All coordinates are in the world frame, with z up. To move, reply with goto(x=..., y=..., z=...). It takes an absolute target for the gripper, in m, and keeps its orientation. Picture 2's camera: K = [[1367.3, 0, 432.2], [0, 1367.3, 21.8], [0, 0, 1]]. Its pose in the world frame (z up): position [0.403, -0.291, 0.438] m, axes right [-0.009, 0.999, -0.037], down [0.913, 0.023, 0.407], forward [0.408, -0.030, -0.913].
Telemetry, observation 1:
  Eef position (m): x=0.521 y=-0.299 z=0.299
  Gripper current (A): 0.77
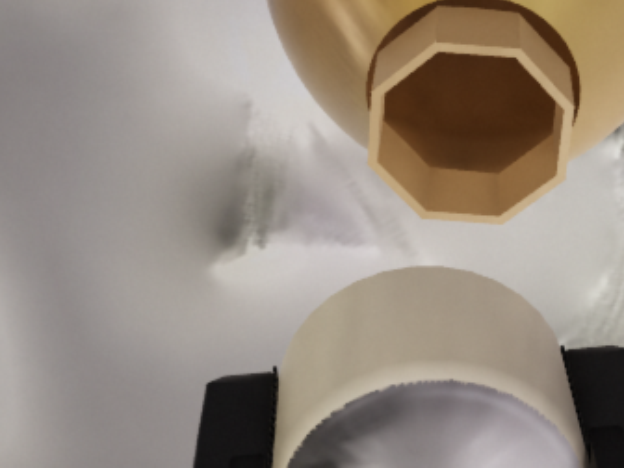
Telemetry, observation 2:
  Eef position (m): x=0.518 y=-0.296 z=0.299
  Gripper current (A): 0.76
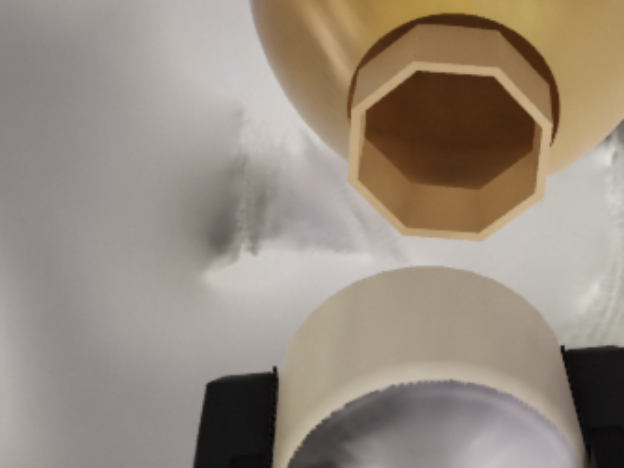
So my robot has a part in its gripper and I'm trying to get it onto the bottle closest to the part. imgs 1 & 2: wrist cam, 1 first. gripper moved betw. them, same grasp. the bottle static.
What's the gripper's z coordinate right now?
0.299 m

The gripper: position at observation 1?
x=0.521 y=-0.299 z=0.299

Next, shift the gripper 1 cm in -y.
goto(x=0.518, y=-0.306, z=0.299)
